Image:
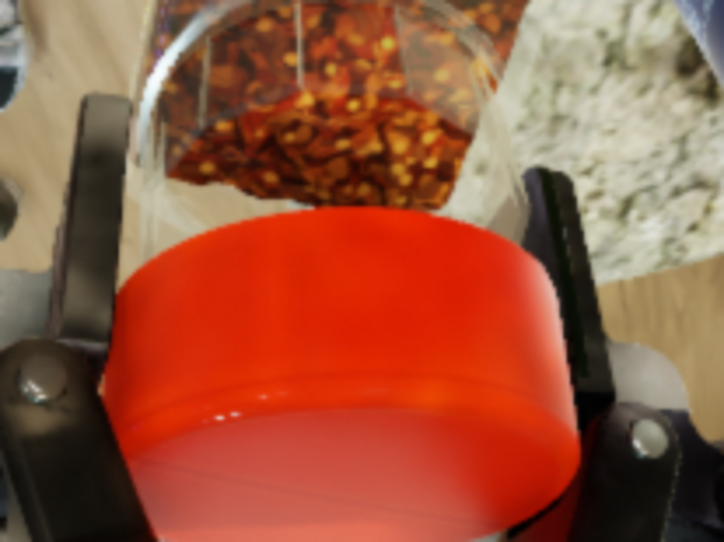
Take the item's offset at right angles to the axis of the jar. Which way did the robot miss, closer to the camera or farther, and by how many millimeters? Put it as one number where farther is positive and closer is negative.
+7.7 mm
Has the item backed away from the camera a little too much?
Yes
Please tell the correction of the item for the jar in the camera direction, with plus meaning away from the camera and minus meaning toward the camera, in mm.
-7.7 mm
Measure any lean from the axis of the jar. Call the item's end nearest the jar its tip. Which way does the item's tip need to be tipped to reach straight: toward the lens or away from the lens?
Away from the lens, by 13.5°.
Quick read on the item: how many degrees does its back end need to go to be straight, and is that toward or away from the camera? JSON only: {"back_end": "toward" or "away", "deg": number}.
{"back_end": "toward", "deg": 13.5}
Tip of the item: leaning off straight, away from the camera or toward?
Toward
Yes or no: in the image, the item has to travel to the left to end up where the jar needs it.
No
